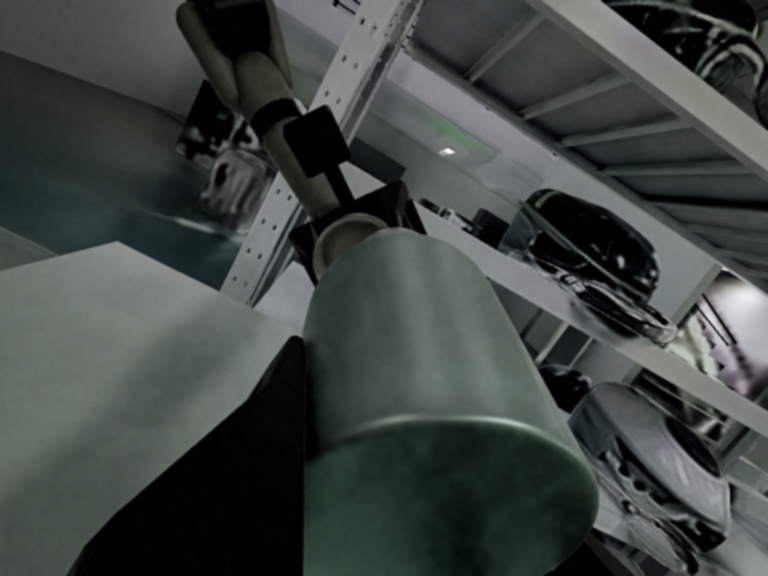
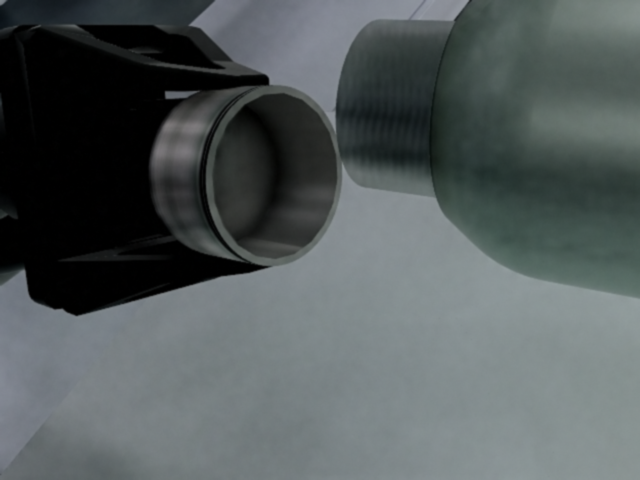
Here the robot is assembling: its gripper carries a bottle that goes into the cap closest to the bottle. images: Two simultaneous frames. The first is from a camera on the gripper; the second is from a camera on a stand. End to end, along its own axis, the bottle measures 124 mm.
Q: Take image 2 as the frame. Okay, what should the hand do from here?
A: Swing the bottle's back end 4.0° up in the image and 15.0° toward the camera, pivoting on its leading end. Move the bottle 20 mm down in the image and 3 mm toward the camera. Then guide it straight in.
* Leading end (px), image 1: (395,267)
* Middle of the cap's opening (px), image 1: (357,261)
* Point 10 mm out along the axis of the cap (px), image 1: (356,264)
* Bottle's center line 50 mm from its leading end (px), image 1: (402,328)
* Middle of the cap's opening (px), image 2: (279,176)
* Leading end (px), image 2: (377,105)
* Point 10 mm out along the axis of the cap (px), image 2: (303,178)
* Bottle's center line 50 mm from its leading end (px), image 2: (578,122)
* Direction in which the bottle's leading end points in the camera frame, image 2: [-0.85, -0.16, 0.49]
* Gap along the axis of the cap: 33 mm
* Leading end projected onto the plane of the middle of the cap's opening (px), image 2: (289,106)
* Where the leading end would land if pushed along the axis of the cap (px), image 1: (392,256)
